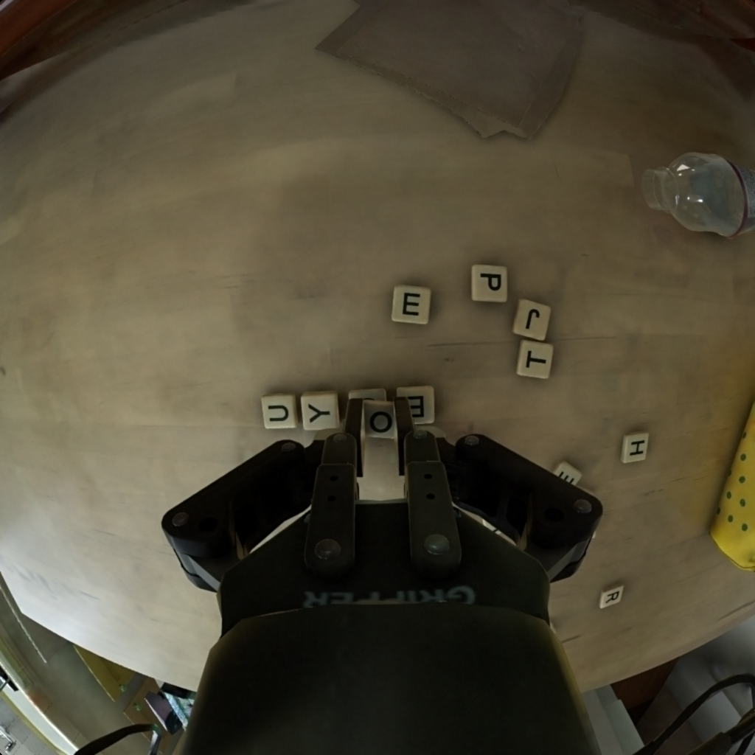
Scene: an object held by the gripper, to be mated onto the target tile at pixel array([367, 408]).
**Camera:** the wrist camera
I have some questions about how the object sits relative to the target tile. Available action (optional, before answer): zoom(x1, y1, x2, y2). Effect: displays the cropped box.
zoom(310, 370, 430, 490)
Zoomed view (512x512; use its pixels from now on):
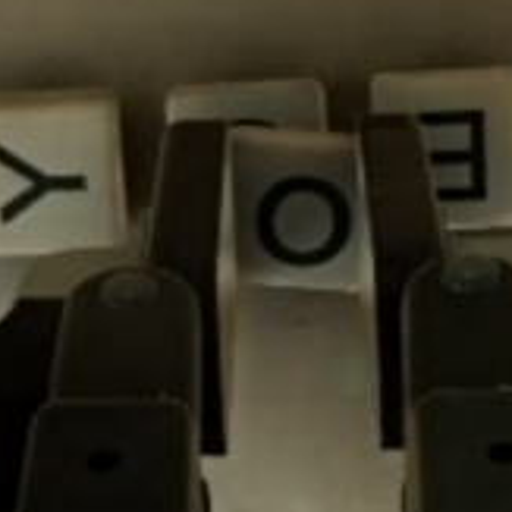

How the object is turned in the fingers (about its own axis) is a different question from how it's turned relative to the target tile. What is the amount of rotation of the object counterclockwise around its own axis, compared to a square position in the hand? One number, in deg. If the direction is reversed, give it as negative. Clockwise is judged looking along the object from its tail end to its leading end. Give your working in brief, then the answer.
Across its leading end, its midline runs from (221, 195) to (382, 208)
Square in the fingers, that would run from (221, 202) to (383, 201)
So it's rolled about 6° clockwise
=> -6

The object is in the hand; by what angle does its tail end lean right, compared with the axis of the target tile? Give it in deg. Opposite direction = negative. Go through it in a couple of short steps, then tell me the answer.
Leading end at (302, 202)
10 mm back along its center line: (299, 244)
If it were straight, that would be at (298, 224)
The difference has a component of 1.2 px right
At about 8.97 px/mm, that's 1.2 / 8.97 = 0.1 mm
Its tail end leans asin(0.1 / 10) = 1° that way, so its leading end points left
=> +1

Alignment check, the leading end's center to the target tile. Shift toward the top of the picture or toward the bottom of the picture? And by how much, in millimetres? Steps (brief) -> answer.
Leading end at (302, 202), target tile at (247, 165)
Gap along the axis ≈ 5.2 mm
Pushed straight on, it lands at (304, 191)
Its miss has a component of 25.4 px toward the bottom of the picture
Scale that way ≈ 8.05 px/mm
Offset = 25.4 / 8.05 = 3.2 mm
=> 3.2 mm up

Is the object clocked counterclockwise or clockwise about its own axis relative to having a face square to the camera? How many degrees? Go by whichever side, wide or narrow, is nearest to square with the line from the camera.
1 deg clockwise

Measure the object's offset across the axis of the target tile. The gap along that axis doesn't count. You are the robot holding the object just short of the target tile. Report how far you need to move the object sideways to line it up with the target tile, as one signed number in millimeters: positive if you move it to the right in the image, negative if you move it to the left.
-6.9 mm

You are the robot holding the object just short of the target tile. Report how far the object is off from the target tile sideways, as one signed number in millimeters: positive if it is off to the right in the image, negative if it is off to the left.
+6.9 mm

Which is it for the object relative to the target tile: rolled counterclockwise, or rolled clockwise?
clockwise

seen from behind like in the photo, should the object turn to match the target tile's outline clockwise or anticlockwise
anticlockwise

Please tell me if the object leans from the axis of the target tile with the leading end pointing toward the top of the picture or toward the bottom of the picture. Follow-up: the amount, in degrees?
14 deg up

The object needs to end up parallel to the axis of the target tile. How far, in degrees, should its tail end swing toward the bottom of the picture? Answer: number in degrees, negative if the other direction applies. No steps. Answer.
-14

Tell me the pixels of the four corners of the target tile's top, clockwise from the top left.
(162, 91), (321, 83), (330, 237), (175, 245)

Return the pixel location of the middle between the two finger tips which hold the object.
(298, 198)

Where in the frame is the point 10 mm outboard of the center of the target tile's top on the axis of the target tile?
(240, 185)

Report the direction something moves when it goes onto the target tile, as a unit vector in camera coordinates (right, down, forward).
[0.05, -0.14, 0.99]

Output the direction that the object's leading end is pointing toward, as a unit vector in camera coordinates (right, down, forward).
[0.03, -0.37, 0.93]
